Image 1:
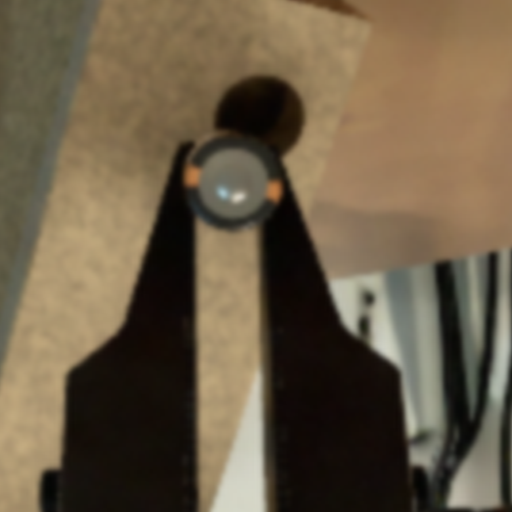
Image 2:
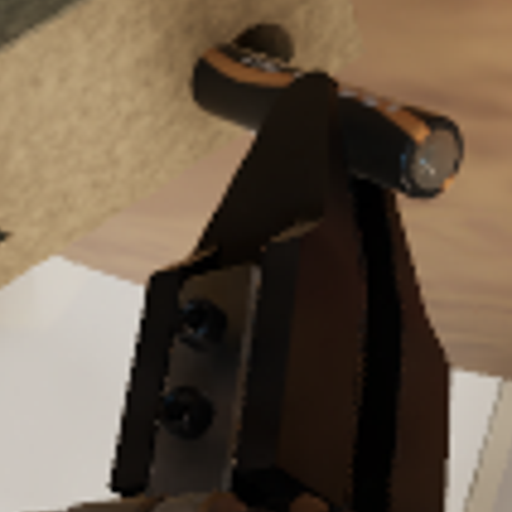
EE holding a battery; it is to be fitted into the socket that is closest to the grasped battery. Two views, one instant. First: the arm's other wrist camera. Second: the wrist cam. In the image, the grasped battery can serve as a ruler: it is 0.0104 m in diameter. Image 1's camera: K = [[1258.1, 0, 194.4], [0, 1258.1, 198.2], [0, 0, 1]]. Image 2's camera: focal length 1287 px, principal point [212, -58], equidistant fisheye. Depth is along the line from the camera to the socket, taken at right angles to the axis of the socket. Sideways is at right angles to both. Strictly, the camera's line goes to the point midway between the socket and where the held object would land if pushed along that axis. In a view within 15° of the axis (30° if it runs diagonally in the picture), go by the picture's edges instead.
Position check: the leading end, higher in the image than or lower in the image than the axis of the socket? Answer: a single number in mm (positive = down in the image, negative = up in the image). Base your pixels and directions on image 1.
6
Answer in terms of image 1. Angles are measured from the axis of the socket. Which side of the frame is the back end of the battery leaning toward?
Left
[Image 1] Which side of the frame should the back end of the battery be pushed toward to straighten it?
Right
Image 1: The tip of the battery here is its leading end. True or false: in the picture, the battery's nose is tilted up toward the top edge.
False
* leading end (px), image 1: [220, 167]
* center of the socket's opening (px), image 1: [259, 120]
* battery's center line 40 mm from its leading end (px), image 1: [232, 181]
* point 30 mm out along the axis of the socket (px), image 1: [314, 185]
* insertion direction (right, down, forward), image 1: [-0.17, -0.32, 0.93]
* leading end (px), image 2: [217, 78]
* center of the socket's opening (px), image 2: [255, 61]
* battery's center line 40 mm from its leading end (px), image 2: [414, 152]
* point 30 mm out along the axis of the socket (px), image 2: [374, 174]
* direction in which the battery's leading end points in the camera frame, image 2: [-0.58, -0.14, 0.80]
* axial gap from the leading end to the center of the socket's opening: 3 mm
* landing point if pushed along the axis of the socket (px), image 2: [206, 67]
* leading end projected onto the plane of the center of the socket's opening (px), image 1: [216, 161]
